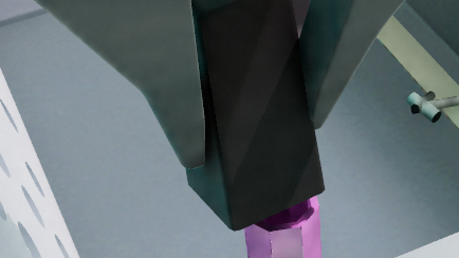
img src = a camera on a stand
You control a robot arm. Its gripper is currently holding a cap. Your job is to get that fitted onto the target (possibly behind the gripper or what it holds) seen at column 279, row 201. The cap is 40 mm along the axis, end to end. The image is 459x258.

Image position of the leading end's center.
(255, 185)
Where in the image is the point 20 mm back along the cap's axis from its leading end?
(239, 91)
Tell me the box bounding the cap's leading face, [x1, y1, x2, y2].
[184, 142, 328, 233]
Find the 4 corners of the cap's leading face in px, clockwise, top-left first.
(184, 180), (274, 142), (328, 190), (233, 233)
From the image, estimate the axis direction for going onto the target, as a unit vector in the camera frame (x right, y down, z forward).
[0.04, 0.66, 0.75]
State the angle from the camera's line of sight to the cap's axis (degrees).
54
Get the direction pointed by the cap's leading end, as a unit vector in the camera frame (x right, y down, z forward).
[0.10, 0.77, 0.63]
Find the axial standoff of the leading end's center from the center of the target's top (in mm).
3.2
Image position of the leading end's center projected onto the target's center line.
(278, 189)
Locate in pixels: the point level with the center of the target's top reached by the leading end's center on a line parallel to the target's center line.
(256, 197)
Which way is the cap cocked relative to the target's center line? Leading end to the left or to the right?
right
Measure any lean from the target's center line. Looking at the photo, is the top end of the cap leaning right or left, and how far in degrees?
Left, 2°
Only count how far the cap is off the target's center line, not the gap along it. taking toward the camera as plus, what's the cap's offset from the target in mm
-1.7 mm
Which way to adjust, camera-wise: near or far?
Near.
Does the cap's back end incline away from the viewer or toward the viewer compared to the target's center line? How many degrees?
9° away
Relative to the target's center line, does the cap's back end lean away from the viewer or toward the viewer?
away
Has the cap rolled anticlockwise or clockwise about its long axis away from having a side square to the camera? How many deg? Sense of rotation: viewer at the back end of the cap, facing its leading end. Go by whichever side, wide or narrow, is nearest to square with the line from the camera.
24° anticlockwise
